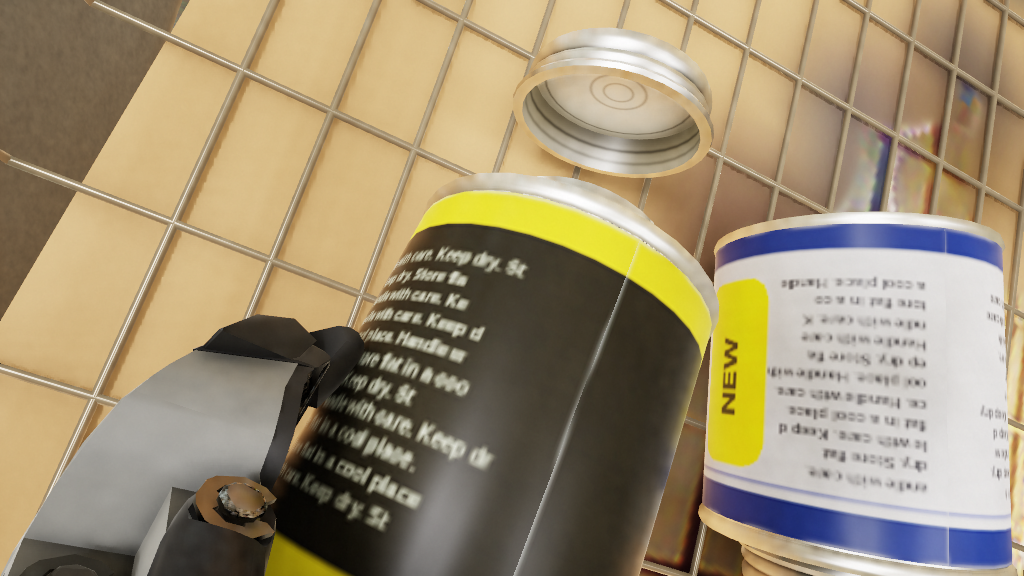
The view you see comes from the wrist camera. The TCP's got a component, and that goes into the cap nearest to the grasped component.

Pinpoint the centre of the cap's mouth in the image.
(608, 130)

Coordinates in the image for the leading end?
(581, 233)

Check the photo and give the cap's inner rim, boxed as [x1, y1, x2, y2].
[521, 73, 699, 174]

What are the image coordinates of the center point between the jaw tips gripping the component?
(434, 504)

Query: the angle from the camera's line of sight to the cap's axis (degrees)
60

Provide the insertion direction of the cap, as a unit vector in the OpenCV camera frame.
[0.27, -0.94, 0.21]

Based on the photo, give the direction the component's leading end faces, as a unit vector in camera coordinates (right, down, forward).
[0.39, -0.84, 0.39]

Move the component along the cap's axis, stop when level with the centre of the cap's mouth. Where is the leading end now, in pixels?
(609, 131)

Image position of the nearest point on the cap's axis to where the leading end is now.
(580, 232)

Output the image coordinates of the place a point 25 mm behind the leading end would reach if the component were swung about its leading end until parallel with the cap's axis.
(553, 335)

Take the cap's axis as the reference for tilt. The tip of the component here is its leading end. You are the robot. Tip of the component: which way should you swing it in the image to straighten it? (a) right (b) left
b

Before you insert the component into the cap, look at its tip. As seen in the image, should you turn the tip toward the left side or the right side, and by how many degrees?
The left side, 7 degrees

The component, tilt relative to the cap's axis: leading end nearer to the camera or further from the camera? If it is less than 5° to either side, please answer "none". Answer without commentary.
Further
